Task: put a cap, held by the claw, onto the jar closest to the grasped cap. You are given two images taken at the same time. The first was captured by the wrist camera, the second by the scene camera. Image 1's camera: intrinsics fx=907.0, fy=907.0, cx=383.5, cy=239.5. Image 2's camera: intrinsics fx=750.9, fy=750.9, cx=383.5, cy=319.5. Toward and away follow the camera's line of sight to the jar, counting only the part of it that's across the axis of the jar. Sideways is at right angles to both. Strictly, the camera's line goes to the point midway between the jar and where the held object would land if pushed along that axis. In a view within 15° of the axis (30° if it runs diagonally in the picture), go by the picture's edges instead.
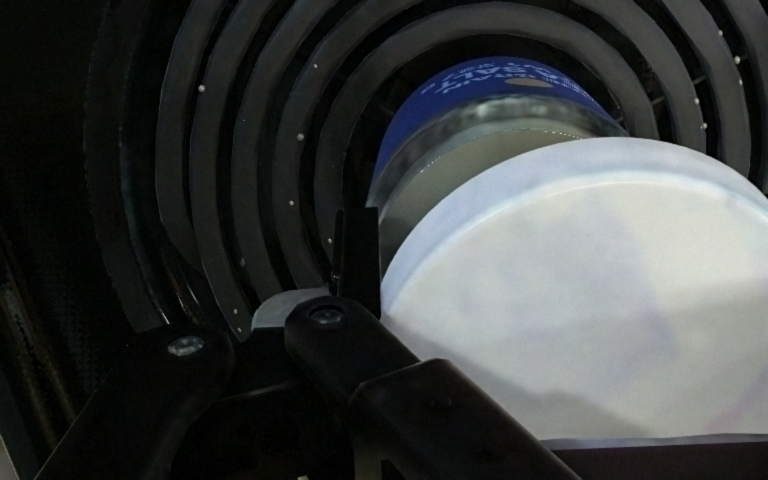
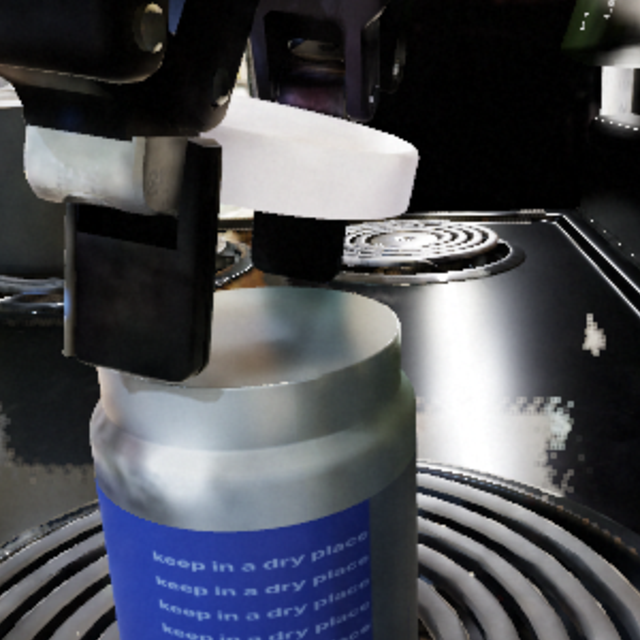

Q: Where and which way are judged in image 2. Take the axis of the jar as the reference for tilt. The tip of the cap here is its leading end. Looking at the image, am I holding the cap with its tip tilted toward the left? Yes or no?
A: Yes
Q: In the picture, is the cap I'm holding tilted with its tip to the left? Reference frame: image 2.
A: Yes
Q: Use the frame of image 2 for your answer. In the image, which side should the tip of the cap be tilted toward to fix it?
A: Right
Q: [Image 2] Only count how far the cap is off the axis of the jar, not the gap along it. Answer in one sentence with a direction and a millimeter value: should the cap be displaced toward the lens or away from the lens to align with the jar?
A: It should be displaced 6.7 mm toward the lens.
